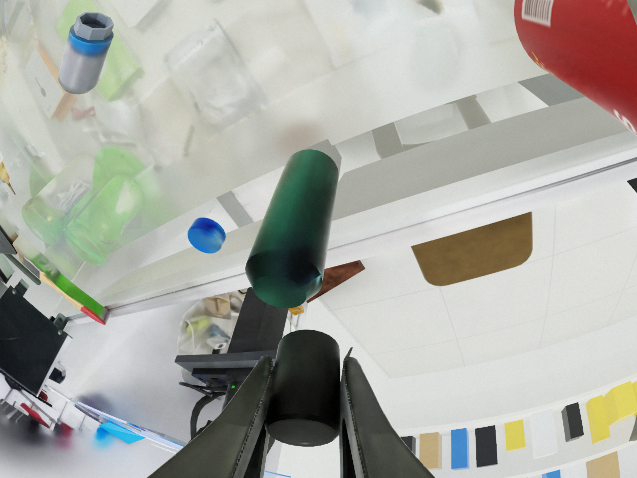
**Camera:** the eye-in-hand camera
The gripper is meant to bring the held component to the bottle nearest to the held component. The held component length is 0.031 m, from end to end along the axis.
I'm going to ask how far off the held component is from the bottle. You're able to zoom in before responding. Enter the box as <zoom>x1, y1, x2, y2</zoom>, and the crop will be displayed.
<zoom>180, 190, 420, 430</zoom>
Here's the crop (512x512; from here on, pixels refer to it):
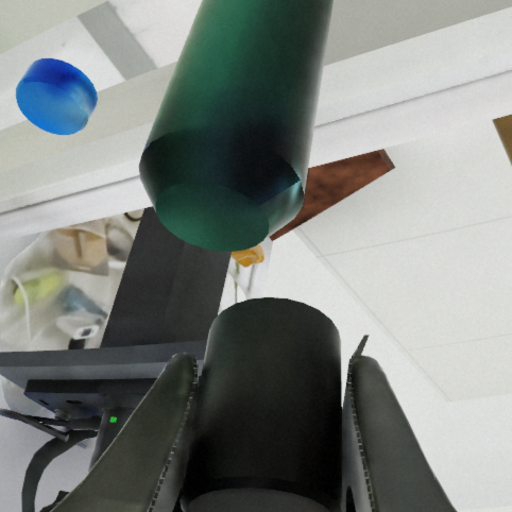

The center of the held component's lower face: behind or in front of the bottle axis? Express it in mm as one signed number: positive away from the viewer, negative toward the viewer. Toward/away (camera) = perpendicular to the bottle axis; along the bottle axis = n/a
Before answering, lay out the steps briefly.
Leading end at (274, 342), bottle at (211, 219)
Gap along the axis ≈ 15.9 mm
Pushed straight on, it lands at (288, 259)
Its miss has a component of 24.1 px away from the viewer
Scale that way ≈ 3.24 px/mm
Offset = 24.1 / 3.24 = 7.4 mm
So: 7.4

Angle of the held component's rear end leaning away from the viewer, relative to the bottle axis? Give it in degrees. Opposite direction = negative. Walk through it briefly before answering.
If it were straight, the held component would be seen about 65° from end-on
It's seen about 50° from end-on
Its rear end leans 65 - 50 = 15° toward the viewer, so its leading end points away from the viewer
So: -15

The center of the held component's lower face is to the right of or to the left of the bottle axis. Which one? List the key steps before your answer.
Leading end at (274, 342), bottle at (211, 219)
Gap along the axis ≈ 15.9 mm
Pushed straight on, it lands at (288, 259)
Its miss has a component of 83.6 px to the right
Scale that way ≈ 6.0 px/mm
Offset = 83.6 / 6.0 = 13.9 mm
So: Right

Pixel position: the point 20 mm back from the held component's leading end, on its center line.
(265, 448)

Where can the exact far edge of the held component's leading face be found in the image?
(264, 380)

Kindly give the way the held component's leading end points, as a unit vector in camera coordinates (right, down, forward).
[0.04, -0.49, 0.87]

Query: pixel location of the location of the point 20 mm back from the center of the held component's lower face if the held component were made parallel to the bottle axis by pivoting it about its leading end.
(254, 461)
